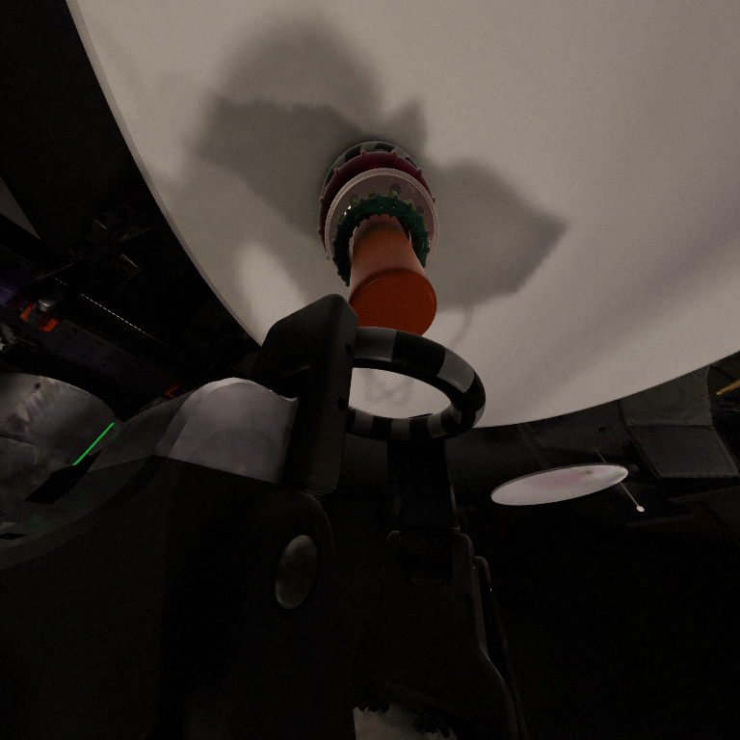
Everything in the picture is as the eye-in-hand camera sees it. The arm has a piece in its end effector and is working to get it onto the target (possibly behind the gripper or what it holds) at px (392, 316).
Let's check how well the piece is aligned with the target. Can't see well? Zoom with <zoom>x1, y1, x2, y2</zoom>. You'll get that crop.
<zoom>230, 210, 520, 500</zoom>
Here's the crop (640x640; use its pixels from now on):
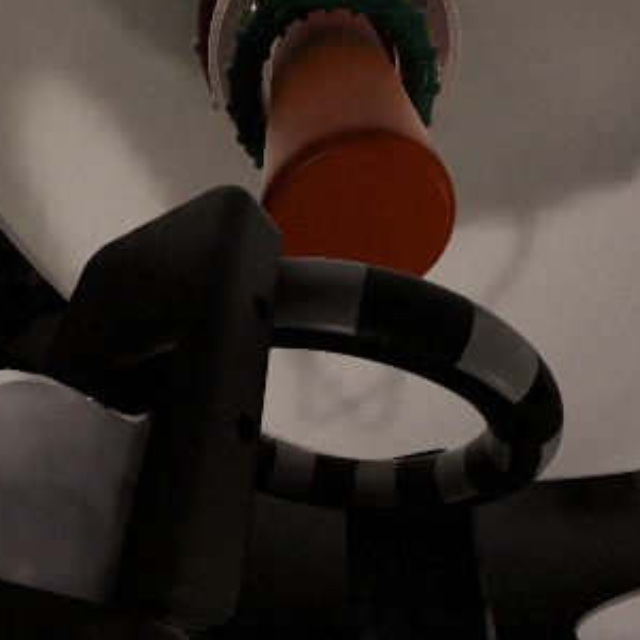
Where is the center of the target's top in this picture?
(358, 235)
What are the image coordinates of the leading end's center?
(334, 390)
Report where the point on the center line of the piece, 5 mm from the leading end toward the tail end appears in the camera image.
(329, 420)
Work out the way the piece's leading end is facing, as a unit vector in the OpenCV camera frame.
[0.18, -0.82, 0.55]
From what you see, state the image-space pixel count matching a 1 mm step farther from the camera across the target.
4.2
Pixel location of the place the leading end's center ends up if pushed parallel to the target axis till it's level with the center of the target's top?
(320, 239)
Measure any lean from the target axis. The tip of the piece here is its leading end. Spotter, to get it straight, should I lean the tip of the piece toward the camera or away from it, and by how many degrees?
Away from the camera, 8°
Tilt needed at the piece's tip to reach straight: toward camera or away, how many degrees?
Away, 8°
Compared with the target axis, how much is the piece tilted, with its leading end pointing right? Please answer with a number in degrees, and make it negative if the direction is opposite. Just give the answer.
14
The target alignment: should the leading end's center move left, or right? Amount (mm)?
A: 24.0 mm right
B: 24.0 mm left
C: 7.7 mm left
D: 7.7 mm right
D
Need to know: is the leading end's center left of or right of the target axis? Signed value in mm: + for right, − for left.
-7.7
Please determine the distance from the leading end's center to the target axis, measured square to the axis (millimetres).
7.7 mm
